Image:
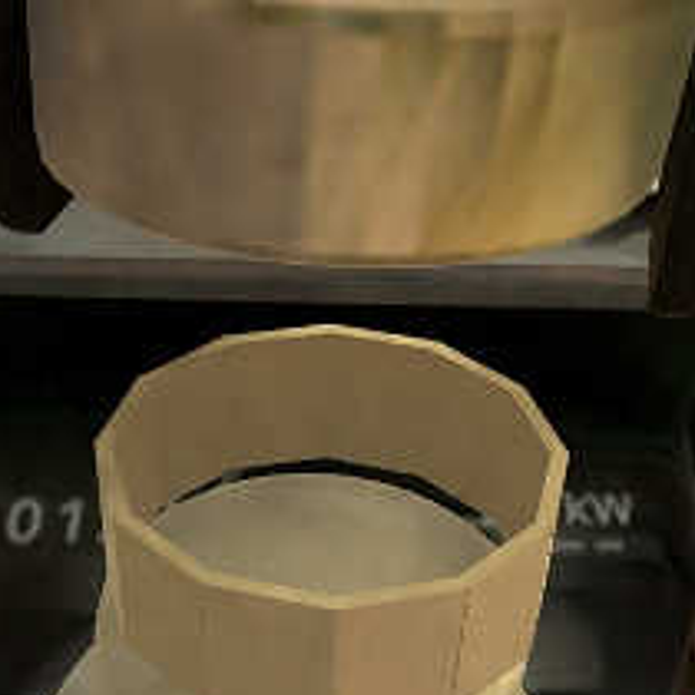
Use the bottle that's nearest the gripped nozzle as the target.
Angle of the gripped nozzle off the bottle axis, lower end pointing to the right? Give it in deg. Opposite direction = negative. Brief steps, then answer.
Lower end at (350,148)
10 mm back along its center line: (355,4)
If it were straight, that would be at (357,5)
The difference has a component of 1.4 px to the left
At about 14.85 px/mm, that's 1.4 / 14.85 = 0.1 mm
Its tail end leans asin(0.1 / 10) = 1° that way, so its lower end points to the right
So: +1
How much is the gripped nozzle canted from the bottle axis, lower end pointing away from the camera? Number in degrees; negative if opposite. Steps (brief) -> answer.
Lower end at (350,148)
10 mm back along its center line: (355,4)
If it were straight, that would be at (357,5)
The difference has a component of 1.1 px further from the camera
At about 5.22 px/mm, that's 1.1 / 5.22 = 0.2 mm
Its tail end leans asin(0.2 / 10) = 1° that way, so its lower end points nearer to the camera
So: -1
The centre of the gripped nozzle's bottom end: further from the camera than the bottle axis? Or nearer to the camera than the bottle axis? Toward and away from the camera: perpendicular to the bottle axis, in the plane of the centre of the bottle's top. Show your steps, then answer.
Lower end at (350,148), bottle at (333,448)
Gap along the axis ≈ 24.7 mm
Pushed straight on, it lands at (337,429)
Its miss has a component of 18.9 px further from the camera
Scale that way ≈ 7.02 px/mm
Offset = 18.9 / 7.02 = 2.7 mm
So: further
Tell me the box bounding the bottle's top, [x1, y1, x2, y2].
[97, 326, 566, 606]
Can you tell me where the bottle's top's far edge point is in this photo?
(339,325)
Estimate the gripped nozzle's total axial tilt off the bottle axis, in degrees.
1°
